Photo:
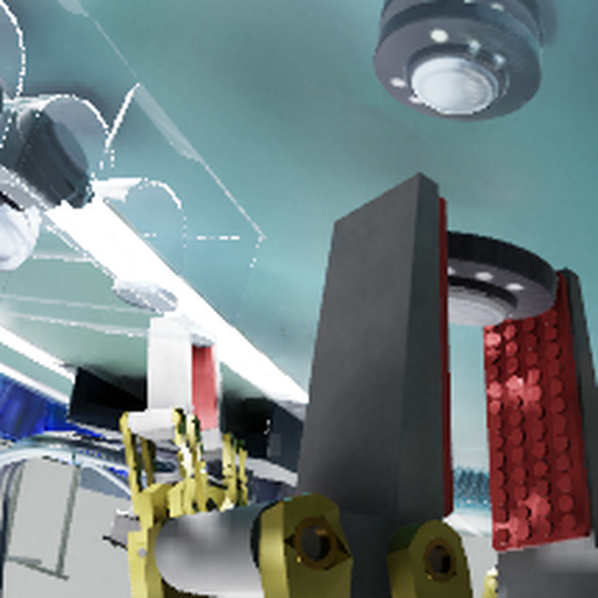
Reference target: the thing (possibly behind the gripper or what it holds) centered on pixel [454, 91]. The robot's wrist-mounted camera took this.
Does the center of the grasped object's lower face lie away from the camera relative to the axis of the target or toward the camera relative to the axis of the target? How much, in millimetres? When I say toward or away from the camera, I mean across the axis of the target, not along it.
away, 10.3 mm
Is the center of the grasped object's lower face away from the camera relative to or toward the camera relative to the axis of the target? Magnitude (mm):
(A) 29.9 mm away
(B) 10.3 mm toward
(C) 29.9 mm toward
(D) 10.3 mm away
D
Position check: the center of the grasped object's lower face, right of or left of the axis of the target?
right
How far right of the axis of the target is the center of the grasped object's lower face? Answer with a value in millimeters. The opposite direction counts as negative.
6.7
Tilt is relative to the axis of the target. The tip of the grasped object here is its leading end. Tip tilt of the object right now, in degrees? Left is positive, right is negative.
-3°
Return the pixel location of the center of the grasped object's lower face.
[467, 267]
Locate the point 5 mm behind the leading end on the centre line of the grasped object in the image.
[463, 290]
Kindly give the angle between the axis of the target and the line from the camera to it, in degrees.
54°
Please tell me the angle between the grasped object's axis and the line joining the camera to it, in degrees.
70°
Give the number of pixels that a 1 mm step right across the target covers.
4.8
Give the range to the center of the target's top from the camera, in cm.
15.1 cm
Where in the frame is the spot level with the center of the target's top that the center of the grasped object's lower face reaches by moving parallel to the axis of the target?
[482, 122]
